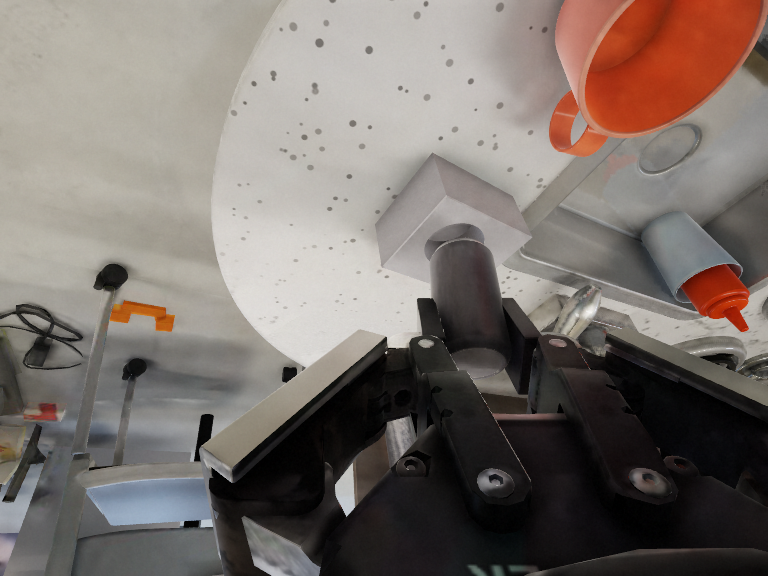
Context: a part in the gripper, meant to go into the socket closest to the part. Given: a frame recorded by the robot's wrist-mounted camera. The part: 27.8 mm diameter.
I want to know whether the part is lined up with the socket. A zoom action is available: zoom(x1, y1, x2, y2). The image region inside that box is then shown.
zoom(300, 110, 600, 410)
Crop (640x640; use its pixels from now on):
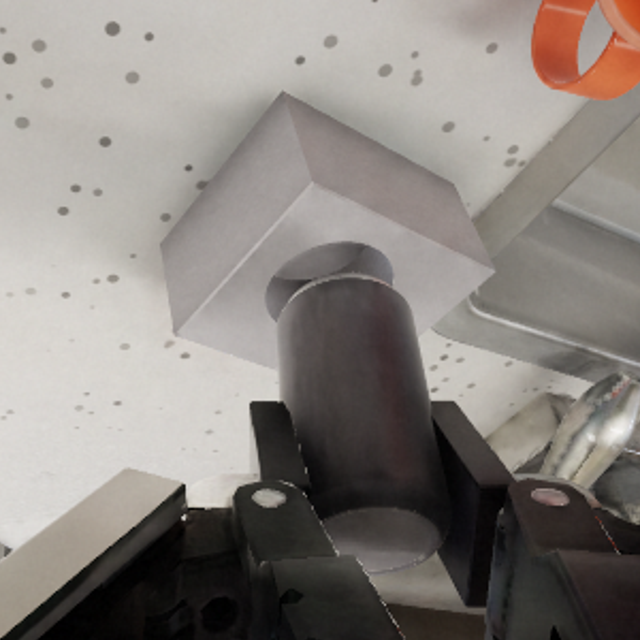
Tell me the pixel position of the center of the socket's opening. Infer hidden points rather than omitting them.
[329, 290]
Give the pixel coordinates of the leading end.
[342, 314]
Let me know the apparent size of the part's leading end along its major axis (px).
122 px
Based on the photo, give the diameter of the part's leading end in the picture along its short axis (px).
85 px
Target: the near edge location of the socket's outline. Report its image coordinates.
[315, 246]
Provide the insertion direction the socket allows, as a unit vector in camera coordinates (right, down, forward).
[-0.12, -0.78, 0.62]
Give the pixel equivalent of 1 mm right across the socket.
4.3
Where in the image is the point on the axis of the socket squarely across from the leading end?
[350, 358]
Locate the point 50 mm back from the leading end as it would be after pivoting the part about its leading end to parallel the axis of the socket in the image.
[409, 527]
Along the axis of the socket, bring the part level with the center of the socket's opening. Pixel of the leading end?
[320, 246]
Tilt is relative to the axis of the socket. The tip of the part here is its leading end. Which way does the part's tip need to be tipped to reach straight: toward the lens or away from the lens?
Toward the lens, by 6°.
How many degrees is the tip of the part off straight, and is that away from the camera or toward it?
6°, away from the camera
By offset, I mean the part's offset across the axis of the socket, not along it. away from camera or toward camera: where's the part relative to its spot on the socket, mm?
toward camera, 15.0 mm
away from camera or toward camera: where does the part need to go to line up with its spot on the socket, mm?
away from camera, 15.0 mm
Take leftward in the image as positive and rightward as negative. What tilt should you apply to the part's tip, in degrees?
7°
